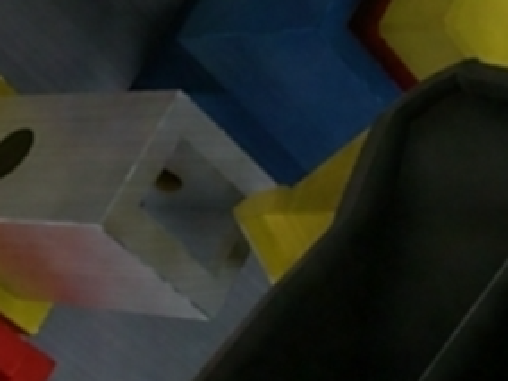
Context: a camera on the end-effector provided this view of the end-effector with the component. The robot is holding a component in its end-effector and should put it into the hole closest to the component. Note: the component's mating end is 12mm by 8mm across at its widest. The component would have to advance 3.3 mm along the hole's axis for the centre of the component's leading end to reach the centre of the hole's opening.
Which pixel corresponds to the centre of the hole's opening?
(198, 207)

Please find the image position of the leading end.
(262, 239)

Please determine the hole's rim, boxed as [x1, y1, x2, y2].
[140, 140, 251, 272]

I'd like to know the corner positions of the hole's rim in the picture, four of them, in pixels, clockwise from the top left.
(180, 140), (251, 206), (214, 272), (140, 207)

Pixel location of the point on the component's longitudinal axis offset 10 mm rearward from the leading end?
(309, 241)

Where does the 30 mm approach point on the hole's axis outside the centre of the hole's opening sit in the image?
(369, 214)

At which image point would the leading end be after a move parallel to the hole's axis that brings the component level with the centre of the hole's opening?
(245, 238)

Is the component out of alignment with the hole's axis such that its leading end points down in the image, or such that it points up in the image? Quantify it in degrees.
Down, 1 degree

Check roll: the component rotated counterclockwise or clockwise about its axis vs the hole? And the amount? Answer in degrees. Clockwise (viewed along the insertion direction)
Clockwise, 21 degrees

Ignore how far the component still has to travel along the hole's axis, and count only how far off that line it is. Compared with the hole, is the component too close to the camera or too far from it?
Too far

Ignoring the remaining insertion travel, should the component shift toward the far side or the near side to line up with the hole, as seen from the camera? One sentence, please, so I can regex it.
It should shift toward the near side.

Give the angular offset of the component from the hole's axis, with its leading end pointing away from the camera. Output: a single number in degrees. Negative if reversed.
7
